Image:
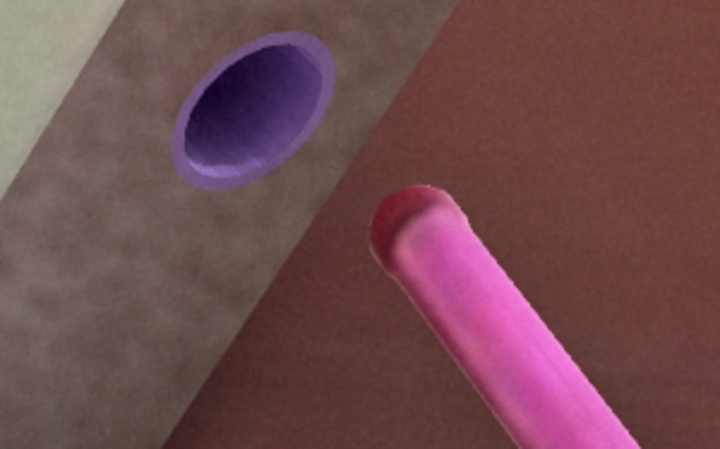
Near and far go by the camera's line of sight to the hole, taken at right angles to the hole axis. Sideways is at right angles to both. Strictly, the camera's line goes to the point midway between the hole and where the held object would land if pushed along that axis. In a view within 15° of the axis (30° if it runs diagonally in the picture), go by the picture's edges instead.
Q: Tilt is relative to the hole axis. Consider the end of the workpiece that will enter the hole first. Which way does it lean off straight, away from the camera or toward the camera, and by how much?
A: Toward the camera, 2°
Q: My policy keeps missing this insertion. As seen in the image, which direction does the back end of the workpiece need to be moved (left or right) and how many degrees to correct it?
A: Right, 5 degrees
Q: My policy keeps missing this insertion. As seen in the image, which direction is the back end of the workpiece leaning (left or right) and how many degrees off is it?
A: Left, 5 degrees
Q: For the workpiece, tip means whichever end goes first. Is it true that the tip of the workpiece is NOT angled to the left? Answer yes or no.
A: yes
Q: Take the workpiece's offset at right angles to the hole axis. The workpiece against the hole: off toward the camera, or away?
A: away
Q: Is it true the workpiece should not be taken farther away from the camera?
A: Yes
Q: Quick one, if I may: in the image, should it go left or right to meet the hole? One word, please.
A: left
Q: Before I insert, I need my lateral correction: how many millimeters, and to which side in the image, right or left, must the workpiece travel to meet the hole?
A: 3.3 mm, left
